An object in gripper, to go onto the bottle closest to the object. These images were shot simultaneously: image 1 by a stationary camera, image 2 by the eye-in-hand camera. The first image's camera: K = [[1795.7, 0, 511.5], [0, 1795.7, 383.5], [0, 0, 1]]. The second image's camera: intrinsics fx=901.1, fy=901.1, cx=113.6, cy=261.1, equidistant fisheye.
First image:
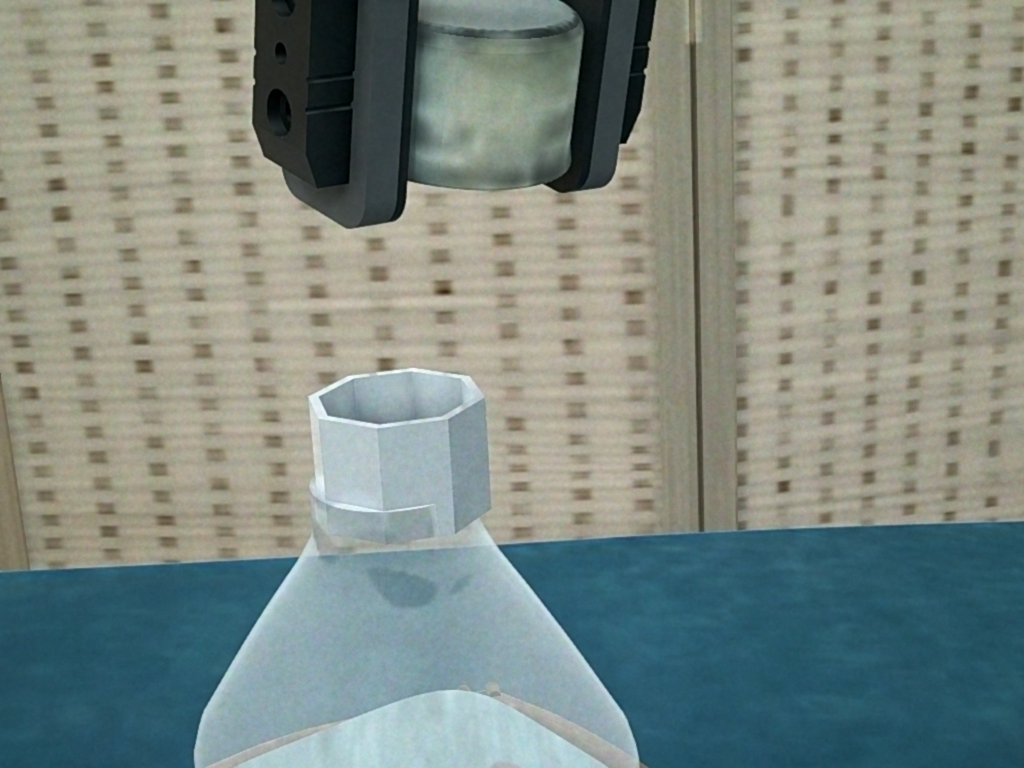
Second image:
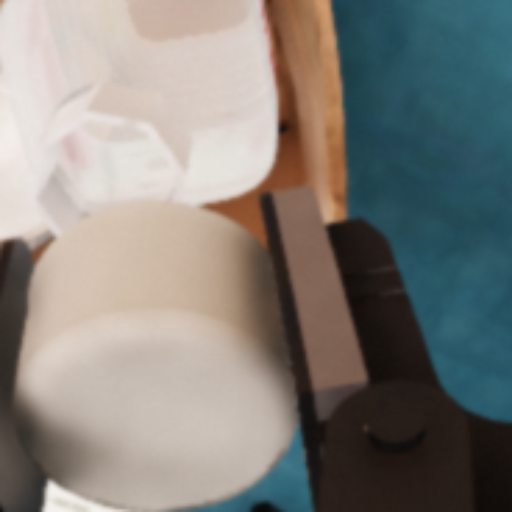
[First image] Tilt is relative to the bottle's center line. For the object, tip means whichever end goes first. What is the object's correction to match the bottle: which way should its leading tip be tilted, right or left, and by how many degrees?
Right, 8.4 degrees
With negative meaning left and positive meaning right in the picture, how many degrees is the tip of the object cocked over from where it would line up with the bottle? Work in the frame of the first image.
-8.4°
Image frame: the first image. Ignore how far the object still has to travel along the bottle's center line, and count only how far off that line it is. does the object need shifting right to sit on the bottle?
no
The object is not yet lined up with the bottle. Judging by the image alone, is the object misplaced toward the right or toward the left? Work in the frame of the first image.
Toward the right
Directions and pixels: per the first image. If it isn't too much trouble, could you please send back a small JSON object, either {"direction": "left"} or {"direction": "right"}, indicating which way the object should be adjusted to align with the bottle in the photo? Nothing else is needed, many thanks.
{"direction": "left"}
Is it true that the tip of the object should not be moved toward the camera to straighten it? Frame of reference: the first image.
No
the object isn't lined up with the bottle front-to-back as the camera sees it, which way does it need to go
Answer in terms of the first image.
forward, toward the camera
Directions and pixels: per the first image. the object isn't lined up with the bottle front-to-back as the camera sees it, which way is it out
back, away from the camera
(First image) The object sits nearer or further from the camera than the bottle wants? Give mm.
Further, 3.1 mm.
